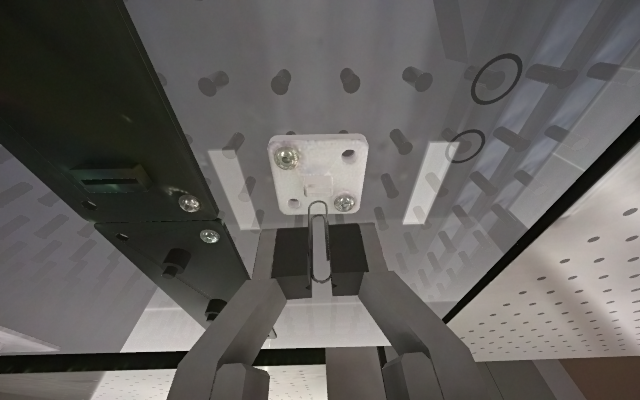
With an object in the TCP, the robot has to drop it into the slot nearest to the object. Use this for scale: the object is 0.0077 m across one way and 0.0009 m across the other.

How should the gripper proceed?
Turn the object 8.0° clockwise, as seen from its tail end. Move the object 0.5 mm right and 0.8 mm toward the camera. Then push it straight in.
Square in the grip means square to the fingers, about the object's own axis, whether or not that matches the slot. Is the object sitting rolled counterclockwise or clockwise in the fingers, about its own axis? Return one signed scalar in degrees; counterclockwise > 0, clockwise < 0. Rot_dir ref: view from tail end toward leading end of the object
6.1
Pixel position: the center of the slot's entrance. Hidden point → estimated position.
(318, 190)
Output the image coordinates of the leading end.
(317, 200)
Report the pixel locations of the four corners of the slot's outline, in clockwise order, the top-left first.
(306, 188), (330, 188), (330, 192), (307, 193)
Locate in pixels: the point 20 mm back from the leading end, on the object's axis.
(319, 241)
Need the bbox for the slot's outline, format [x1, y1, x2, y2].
[306, 188, 330, 193]
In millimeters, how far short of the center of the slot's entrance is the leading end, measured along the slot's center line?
5.6 mm
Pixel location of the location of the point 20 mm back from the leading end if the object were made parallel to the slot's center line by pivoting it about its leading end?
(317, 240)
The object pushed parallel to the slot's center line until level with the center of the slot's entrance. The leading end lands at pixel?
(317, 192)
